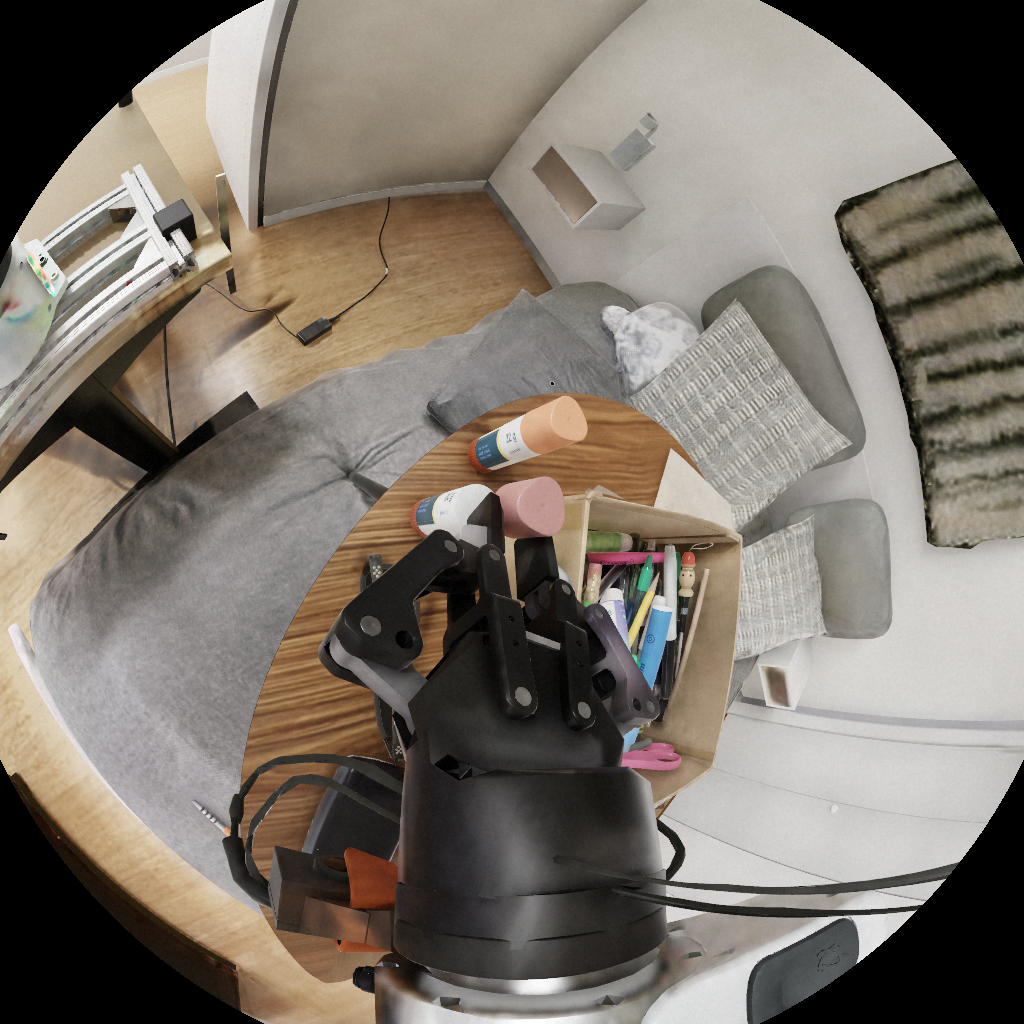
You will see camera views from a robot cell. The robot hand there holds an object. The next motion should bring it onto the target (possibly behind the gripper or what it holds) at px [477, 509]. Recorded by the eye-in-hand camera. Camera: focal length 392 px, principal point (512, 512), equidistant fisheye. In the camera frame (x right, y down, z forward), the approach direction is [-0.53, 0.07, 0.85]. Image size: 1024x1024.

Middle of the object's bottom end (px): (515, 510)
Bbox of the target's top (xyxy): [454, 483, 500, 535]
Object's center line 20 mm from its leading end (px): (538, 507)
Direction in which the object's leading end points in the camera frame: [-0.52, 0.08, 0.85]
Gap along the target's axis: 18.9 mm
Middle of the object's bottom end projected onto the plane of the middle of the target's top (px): (496, 513)

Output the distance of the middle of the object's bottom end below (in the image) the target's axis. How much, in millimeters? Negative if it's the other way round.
3.6

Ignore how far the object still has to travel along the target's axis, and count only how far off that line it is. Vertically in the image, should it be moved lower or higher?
Higher

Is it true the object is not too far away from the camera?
No

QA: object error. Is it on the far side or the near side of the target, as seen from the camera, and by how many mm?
Far side, 10.5 mm

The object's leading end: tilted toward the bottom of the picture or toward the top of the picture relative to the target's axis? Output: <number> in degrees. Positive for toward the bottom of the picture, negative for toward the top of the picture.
0
